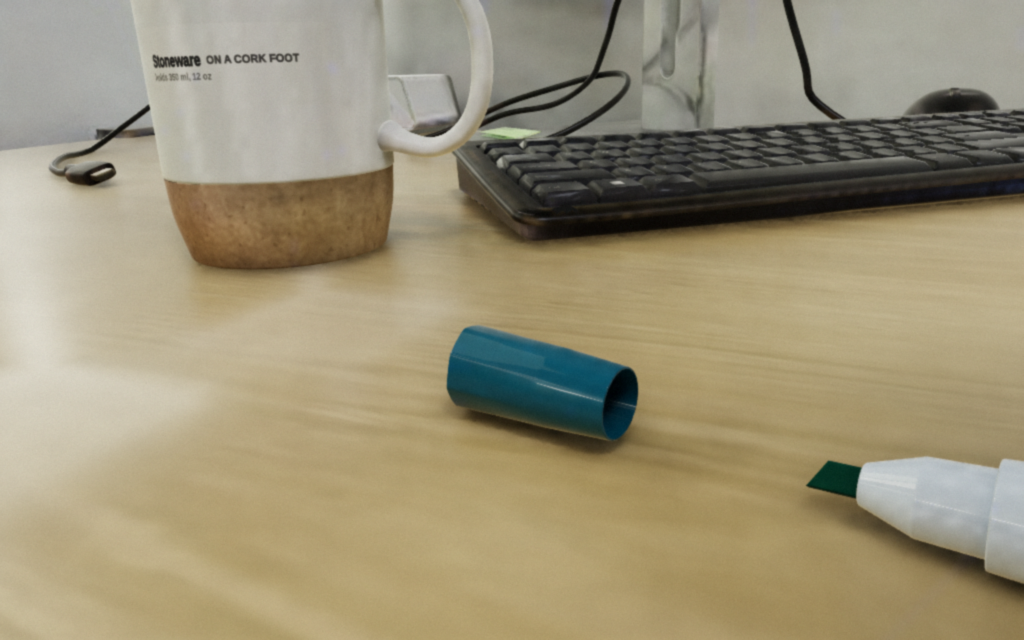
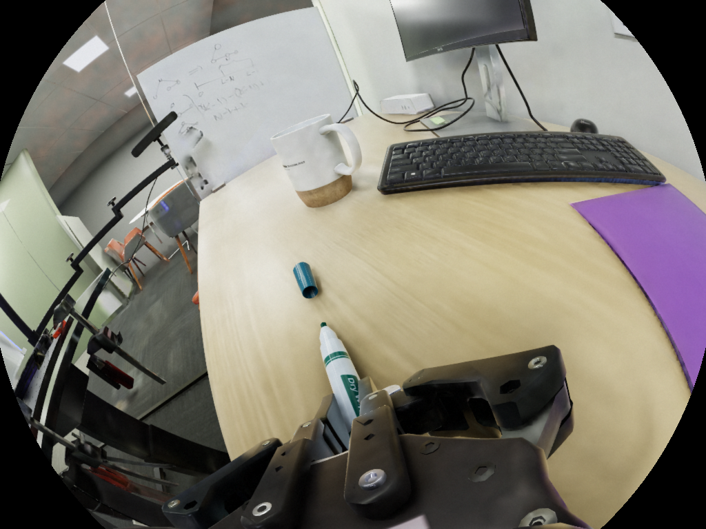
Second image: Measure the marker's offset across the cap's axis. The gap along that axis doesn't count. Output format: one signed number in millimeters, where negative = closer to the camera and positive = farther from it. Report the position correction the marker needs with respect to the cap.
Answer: -4.1
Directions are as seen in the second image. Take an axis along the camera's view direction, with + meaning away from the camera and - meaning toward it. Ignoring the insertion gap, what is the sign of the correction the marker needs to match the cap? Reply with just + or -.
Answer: -
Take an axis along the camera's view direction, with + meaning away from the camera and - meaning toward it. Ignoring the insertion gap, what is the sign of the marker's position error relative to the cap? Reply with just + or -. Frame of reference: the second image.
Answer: +
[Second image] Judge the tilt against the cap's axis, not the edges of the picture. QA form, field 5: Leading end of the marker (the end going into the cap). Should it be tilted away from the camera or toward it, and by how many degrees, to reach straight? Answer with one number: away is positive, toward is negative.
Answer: -3°
